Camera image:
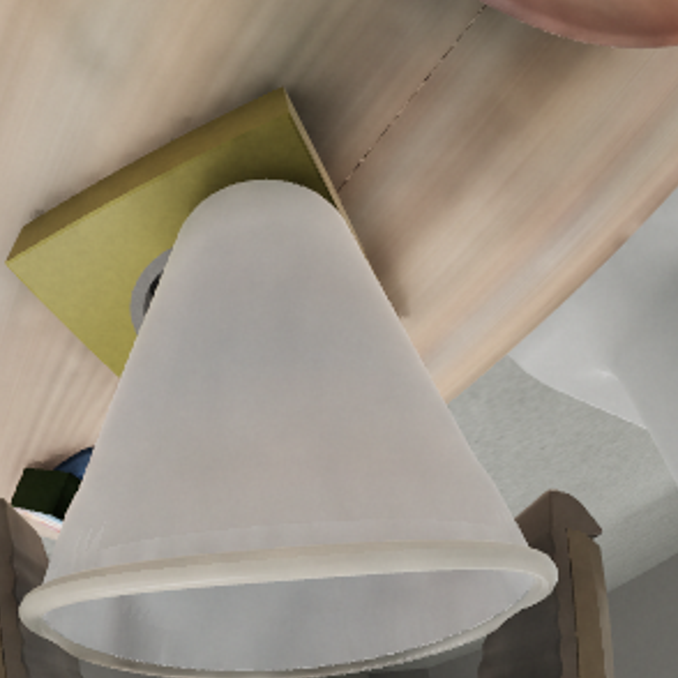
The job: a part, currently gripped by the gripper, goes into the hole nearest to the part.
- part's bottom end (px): (264, 254)
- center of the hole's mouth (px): (231, 317)
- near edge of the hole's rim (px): (226, 245)
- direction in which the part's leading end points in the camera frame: [-0.08, -0.67, 0.74]
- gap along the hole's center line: 5.6 mm
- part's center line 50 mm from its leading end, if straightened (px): (274, 362)
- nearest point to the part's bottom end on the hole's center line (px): (231, 326)
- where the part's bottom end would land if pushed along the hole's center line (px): (263, 244)
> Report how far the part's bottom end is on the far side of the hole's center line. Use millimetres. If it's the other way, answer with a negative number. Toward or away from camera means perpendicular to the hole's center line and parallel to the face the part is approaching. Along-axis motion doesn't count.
-34.7
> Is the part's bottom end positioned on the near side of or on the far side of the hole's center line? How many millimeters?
near side, 34.7 mm
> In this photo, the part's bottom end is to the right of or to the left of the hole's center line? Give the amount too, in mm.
right, 13.2 mm
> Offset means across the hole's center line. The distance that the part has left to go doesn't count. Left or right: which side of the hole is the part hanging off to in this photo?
right
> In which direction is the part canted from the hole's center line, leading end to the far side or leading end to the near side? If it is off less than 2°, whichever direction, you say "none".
none
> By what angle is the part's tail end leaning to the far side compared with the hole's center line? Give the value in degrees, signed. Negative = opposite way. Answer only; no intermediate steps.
0
